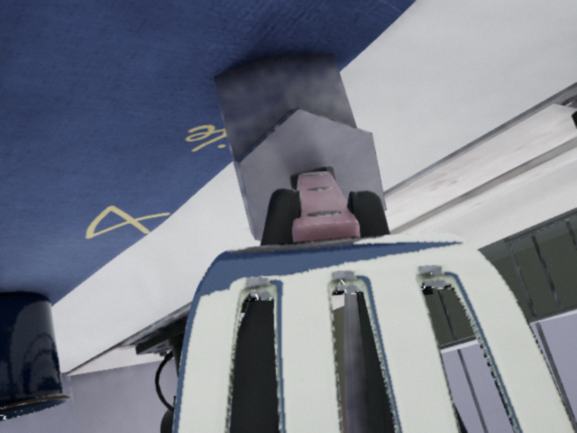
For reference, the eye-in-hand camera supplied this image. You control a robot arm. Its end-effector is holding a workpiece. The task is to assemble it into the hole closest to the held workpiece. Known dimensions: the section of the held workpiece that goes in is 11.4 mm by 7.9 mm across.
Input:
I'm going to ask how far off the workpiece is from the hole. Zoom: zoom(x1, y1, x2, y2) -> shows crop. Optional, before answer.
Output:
zoom(280, 130, 380, 230)
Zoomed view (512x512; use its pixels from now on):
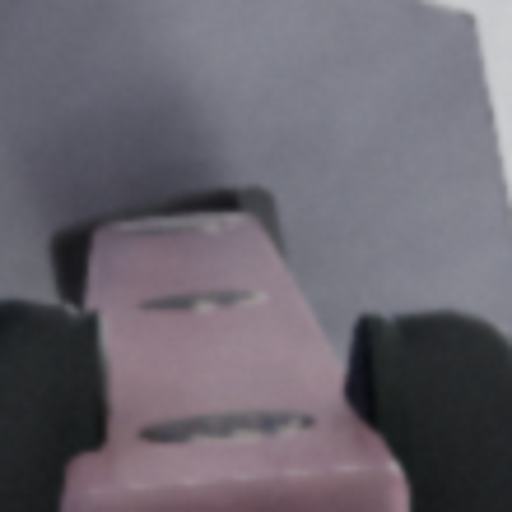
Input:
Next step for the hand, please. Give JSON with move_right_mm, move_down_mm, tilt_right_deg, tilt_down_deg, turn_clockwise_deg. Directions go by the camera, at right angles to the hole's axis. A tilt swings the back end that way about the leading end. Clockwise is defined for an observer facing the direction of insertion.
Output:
{"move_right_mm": -0.2, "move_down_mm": 1.6, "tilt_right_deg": 10, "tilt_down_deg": -1, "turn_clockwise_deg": -7}
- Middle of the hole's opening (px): [175, 290]
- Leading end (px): [178, 268]
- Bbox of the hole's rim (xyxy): [43, 176, 305, 404]
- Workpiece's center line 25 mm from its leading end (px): [185, 305]
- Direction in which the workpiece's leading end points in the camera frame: [0.02, -0.14, 0.99]
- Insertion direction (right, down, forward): [-0.15, -0.12, 0.98]
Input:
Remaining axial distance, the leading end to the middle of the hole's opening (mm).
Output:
Can't tell exactly from nearly end-on: roughly 0 to 8 mm. A look from the side would settle it.
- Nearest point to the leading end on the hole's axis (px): [176, 290]
